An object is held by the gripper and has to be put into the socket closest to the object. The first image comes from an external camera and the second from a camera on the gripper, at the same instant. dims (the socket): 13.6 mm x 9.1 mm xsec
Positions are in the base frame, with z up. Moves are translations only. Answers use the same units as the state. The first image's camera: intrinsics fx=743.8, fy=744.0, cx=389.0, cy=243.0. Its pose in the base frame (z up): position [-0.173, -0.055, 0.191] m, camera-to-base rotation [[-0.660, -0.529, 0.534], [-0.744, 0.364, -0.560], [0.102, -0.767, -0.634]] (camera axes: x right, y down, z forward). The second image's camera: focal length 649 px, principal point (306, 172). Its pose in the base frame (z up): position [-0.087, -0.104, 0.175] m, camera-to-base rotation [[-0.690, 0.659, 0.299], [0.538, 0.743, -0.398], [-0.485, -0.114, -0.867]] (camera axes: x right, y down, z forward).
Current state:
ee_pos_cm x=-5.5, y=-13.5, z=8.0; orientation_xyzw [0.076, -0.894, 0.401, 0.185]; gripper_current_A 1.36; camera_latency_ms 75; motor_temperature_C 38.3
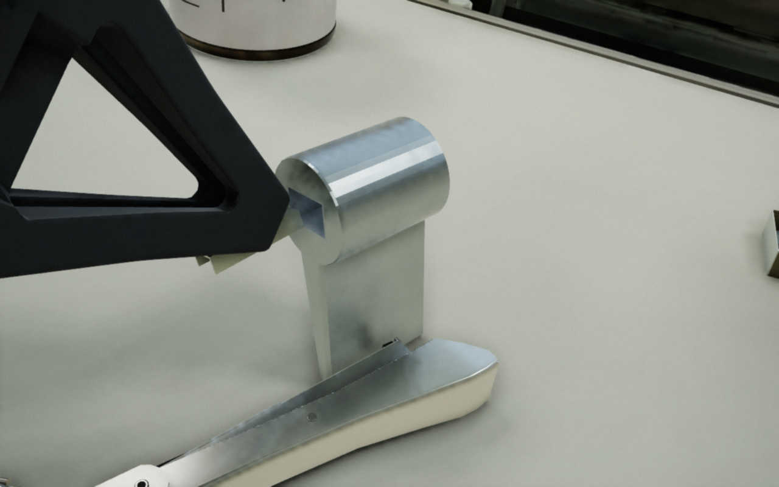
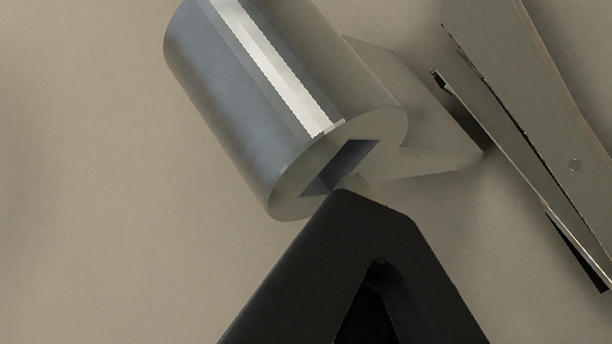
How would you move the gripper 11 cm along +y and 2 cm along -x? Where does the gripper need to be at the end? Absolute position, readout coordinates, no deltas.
x=-7.5, y=-2.5, z=8.0
